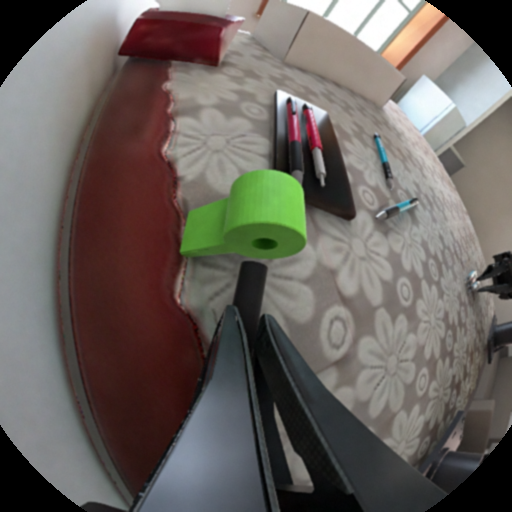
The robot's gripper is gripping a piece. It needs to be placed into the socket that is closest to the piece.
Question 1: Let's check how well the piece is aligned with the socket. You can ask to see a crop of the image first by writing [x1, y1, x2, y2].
[160, 170, 330, 340]
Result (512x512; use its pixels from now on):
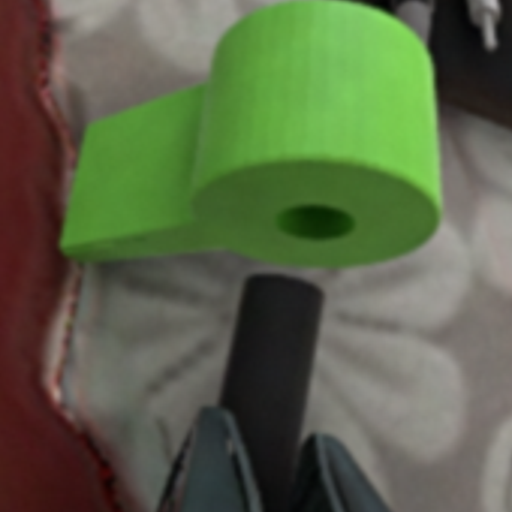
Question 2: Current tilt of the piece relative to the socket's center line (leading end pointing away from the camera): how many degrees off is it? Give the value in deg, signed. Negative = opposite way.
1
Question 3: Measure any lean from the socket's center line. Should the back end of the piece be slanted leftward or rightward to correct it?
It should be slanted rightward.
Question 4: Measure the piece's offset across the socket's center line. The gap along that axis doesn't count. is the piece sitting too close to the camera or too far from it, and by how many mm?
too close to the camera, 5.7 mm
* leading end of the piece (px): [283, 289]
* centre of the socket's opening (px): [315, 223]
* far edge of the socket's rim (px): [313, 239]
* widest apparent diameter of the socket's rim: 82 px
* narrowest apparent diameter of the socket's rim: 35 px
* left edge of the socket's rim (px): [274, 221]
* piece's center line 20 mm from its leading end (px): [253, 452]
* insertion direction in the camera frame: [0.06, -0.93, 0.37]
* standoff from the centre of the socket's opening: 11.8 mm
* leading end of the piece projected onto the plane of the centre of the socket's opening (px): [289, 203]
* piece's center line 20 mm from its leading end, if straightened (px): [273, 454]
